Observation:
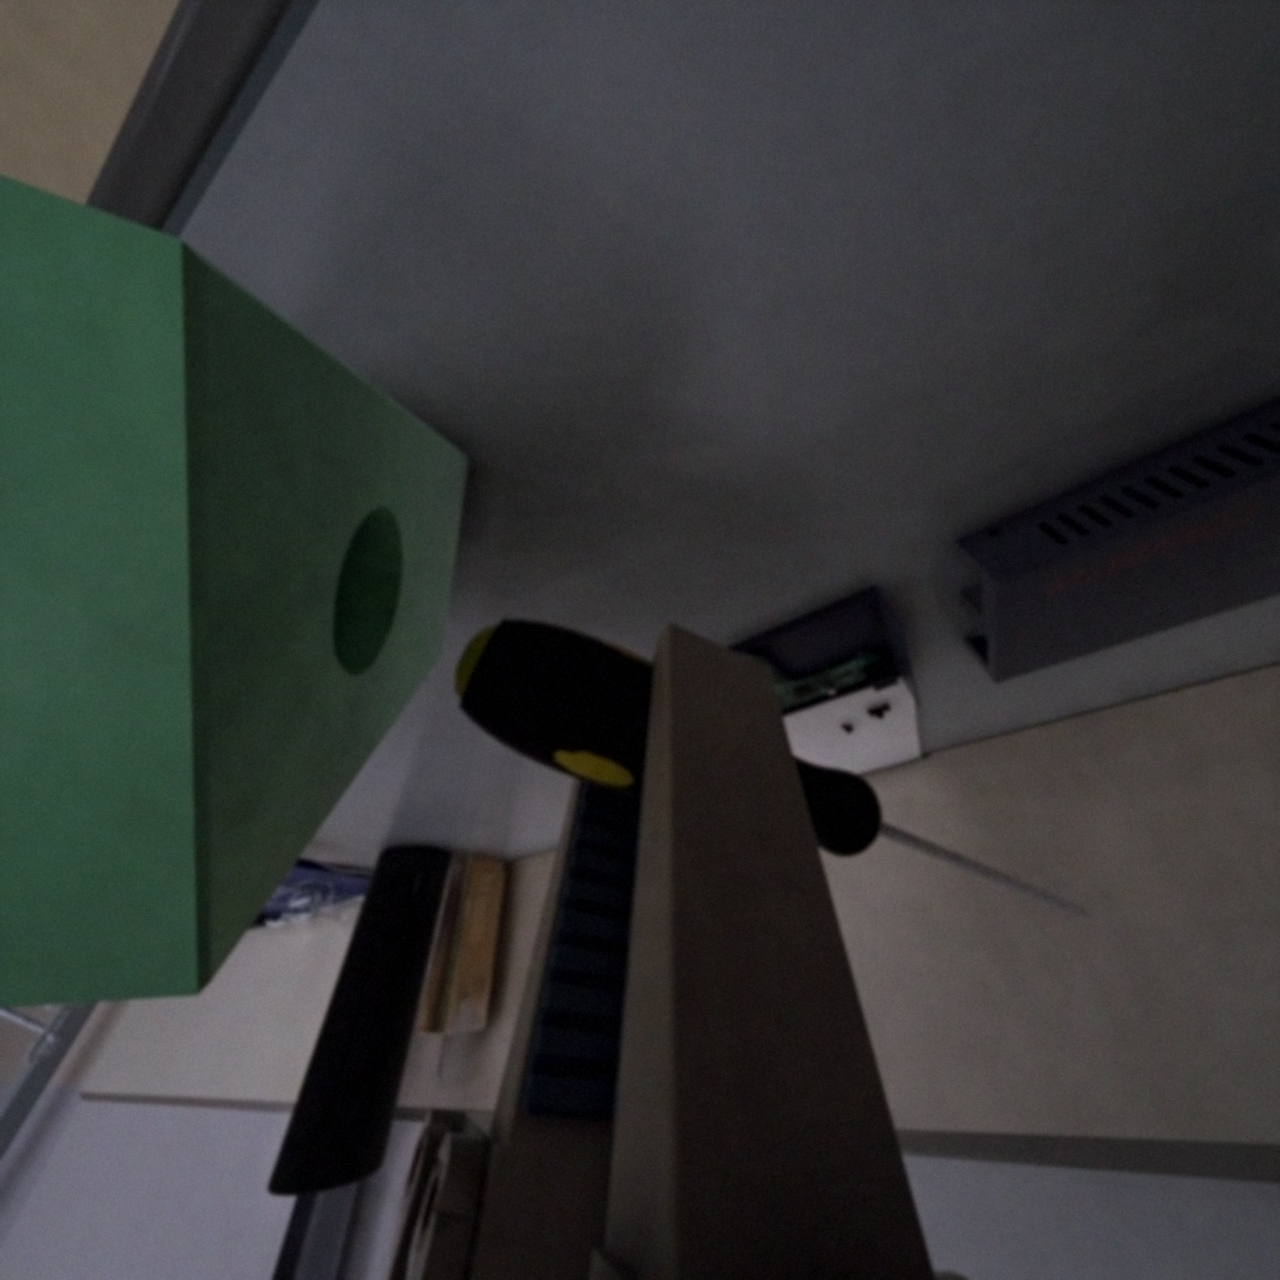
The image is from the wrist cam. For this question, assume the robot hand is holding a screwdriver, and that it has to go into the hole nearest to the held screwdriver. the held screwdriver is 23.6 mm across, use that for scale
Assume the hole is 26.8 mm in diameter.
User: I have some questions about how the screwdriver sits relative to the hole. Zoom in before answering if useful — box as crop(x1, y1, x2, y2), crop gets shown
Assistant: crop(200, 390, 780, 970)
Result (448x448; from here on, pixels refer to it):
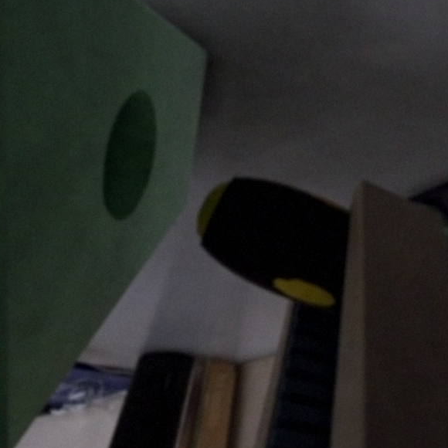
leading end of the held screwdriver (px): (202, 204)
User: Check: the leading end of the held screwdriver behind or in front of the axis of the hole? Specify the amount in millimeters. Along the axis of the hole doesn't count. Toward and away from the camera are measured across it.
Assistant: in front, 2.5 mm
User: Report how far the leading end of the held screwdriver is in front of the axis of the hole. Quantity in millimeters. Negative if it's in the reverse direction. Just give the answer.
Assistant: 2.5
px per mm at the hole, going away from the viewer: 1.8
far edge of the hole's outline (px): (153, 162)
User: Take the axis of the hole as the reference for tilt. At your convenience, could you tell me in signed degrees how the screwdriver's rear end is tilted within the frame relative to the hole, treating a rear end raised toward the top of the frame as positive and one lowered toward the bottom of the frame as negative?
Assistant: -15°
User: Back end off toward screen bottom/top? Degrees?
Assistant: Toward screen bottom, 15°
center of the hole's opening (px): (134, 156)
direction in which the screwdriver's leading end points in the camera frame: [-0.88, -0.42, -0.22]
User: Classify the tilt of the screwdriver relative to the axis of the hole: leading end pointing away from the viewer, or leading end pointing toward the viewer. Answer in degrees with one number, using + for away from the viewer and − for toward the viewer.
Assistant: 3
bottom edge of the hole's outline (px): (121, 221)
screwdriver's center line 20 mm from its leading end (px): (290, 240)
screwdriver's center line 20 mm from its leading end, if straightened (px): (296, 218)
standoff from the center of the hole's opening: 14.7 mm
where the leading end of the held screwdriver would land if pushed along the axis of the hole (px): (122, 191)
